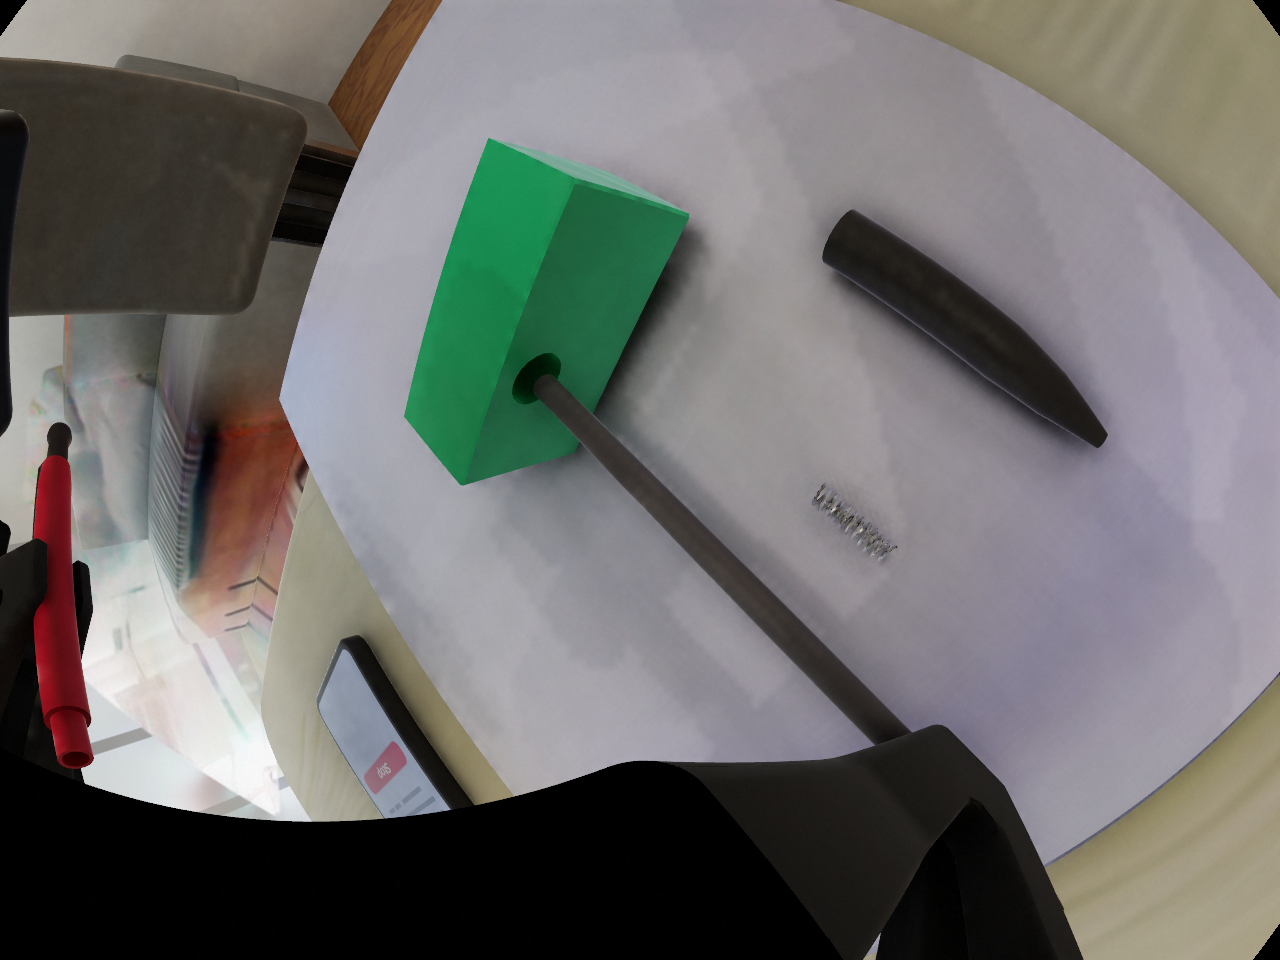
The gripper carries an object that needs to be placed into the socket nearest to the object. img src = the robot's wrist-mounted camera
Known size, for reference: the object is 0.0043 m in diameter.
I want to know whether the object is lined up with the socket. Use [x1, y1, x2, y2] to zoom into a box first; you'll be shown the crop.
[470, 320, 660, 510]
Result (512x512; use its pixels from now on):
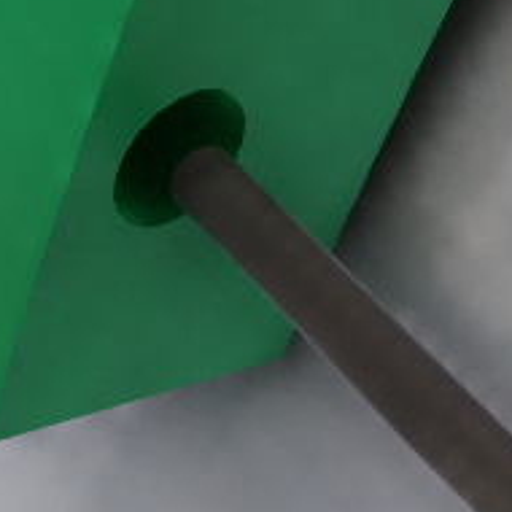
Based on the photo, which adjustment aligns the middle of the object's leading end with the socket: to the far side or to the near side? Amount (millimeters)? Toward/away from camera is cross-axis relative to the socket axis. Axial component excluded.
Near side, 0.7 mm
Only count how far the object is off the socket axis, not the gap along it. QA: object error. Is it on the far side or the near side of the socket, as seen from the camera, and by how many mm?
Far side, 0.7 mm
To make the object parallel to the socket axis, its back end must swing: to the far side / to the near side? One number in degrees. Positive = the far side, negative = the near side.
7
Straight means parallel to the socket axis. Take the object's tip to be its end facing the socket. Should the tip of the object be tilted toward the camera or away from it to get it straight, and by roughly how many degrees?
Toward the camera, 7°
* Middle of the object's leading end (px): (200,175)
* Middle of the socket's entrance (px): (180,159)
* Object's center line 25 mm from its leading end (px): (456,435)
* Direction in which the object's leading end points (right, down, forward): [-0.63, -0.64, 0.44]
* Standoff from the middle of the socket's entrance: 1.4 mm
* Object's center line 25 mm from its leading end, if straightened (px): (486,434)
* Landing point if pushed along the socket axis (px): (186,163)
